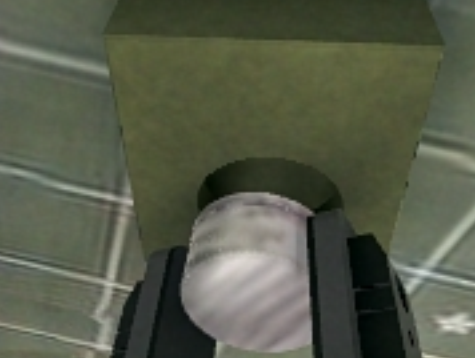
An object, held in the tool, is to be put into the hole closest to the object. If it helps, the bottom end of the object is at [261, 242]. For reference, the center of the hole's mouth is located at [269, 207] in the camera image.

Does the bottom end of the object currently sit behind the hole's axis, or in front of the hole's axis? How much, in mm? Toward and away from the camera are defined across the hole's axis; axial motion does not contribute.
in front, 0.1 mm

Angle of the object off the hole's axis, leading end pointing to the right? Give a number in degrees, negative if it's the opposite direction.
3

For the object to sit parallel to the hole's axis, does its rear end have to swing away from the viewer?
yes

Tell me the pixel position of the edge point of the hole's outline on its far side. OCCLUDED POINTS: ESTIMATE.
[267, 249]

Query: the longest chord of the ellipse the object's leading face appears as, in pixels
139 px

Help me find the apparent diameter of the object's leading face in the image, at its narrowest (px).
95 px

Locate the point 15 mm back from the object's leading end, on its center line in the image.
[255, 303]

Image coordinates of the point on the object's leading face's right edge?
[331, 250]

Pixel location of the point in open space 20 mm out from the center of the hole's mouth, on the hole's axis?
[267, 287]

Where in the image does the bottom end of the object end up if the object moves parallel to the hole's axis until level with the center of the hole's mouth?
[262, 206]

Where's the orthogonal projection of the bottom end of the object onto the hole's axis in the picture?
[268, 243]
